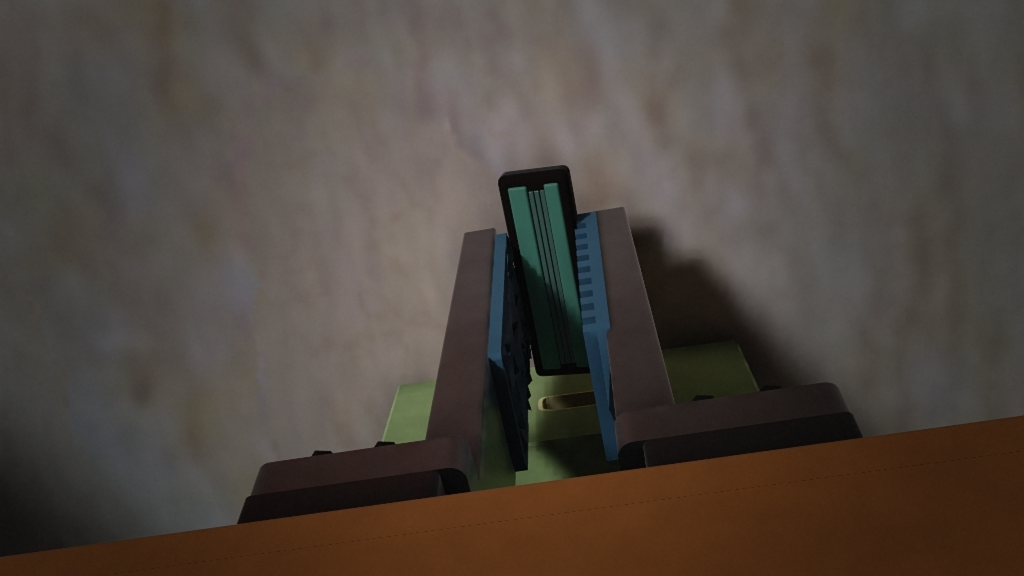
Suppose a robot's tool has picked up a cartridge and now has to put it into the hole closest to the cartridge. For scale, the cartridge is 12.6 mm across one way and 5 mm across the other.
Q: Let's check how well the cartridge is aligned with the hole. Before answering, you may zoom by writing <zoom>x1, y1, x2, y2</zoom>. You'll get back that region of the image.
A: <zoom>420, 90, 760, 430</zoom>
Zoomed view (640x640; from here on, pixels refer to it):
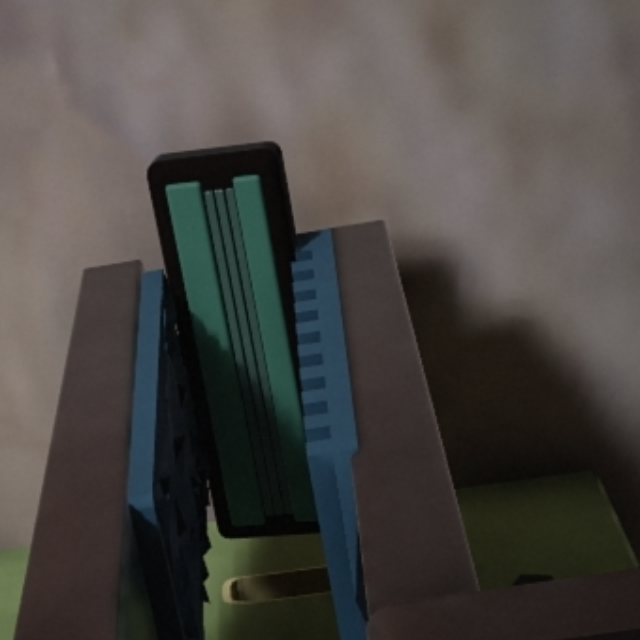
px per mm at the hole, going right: 9.8
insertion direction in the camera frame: [0.16, 0.93, 0.32]
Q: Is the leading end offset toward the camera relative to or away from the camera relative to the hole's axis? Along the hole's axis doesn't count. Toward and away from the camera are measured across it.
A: toward
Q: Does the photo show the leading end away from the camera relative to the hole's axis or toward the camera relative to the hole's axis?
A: toward
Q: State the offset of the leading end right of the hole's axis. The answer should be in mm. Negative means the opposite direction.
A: -0.5
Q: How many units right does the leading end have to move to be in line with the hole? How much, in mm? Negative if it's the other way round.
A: 0.5
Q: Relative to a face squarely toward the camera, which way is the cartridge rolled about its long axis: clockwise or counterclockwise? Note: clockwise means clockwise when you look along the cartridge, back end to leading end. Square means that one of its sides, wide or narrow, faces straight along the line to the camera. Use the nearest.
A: clockwise
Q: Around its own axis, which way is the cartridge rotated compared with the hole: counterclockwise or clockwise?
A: clockwise
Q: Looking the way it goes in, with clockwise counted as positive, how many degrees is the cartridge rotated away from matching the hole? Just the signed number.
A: +11
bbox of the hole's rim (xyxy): [230, 564, 361, 601]
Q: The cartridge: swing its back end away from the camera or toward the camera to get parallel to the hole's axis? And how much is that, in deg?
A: away, 4 degrees
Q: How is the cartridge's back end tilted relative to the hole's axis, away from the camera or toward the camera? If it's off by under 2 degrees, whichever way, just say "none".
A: toward
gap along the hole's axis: 7.0 mm
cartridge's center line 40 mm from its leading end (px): [211, 151]
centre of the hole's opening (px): [295, 583]
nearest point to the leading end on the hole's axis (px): [286, 521]
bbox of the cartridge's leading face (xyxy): [217, 513, 347, 544]
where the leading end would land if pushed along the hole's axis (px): [291, 591]
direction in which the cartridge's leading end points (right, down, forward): [0.18, 0.90, 0.39]
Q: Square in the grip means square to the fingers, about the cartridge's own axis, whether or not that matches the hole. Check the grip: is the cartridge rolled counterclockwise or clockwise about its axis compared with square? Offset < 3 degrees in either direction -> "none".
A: clockwise
